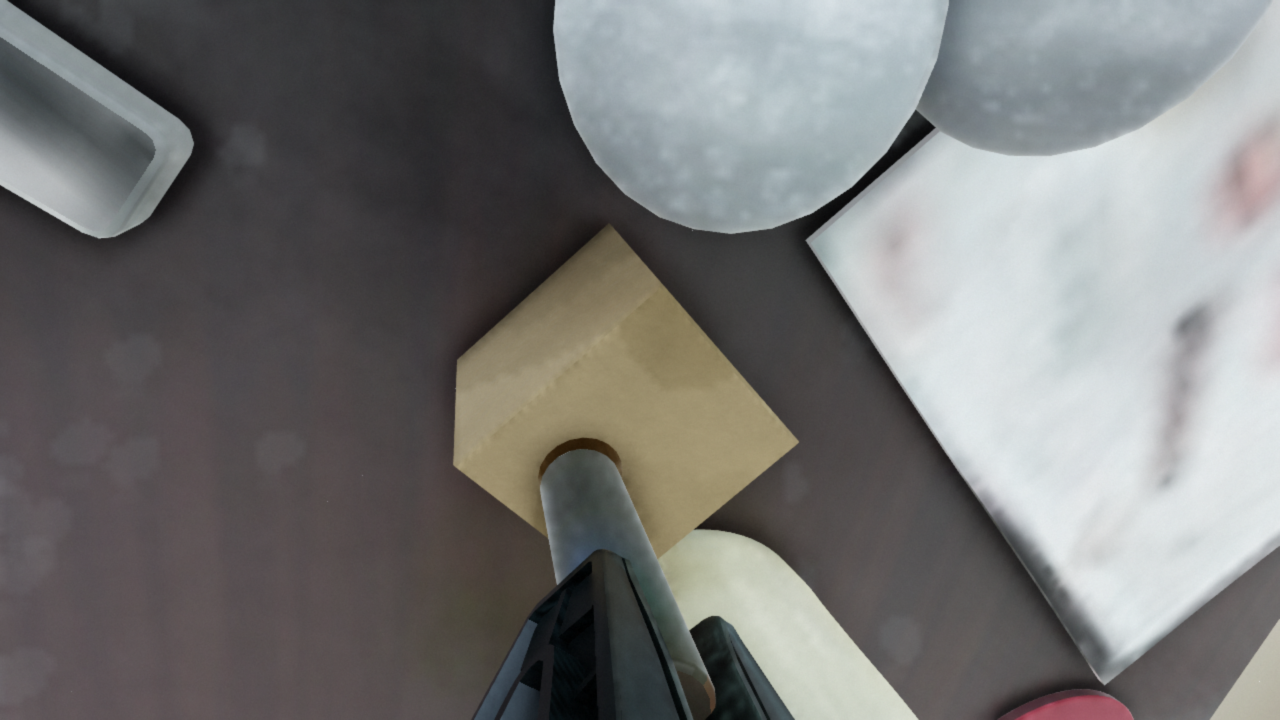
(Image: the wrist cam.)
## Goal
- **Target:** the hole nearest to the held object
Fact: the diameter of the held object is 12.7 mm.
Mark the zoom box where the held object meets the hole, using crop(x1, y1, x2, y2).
crop(460, 380, 670, 590)
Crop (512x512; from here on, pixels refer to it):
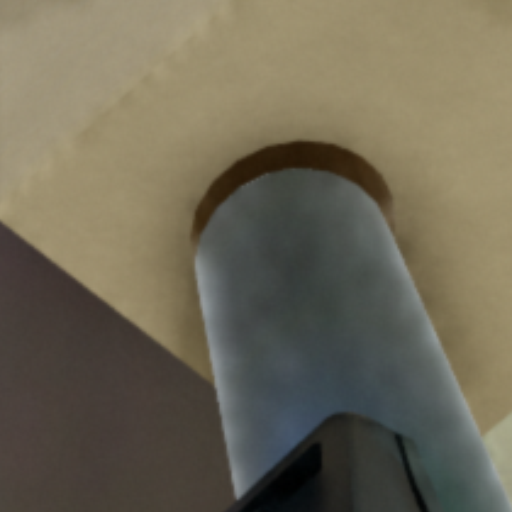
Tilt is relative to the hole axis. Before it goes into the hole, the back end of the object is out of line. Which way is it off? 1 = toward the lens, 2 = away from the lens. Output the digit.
1
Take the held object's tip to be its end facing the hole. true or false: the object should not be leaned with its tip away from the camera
true
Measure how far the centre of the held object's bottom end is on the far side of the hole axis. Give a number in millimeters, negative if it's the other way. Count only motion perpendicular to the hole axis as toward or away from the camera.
-0.3
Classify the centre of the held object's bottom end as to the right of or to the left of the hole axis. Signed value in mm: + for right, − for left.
-0.5
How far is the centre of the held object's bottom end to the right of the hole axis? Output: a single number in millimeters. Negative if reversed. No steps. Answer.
-0.5
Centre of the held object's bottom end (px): [292, 254]
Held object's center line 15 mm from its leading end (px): [330, 374]
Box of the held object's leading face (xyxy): [194, 163, 388, 341]
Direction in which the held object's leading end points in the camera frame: [-0.22, -0.28, 0.93]
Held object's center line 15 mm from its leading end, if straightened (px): [332, 402]
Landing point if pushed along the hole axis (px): [286, 229]
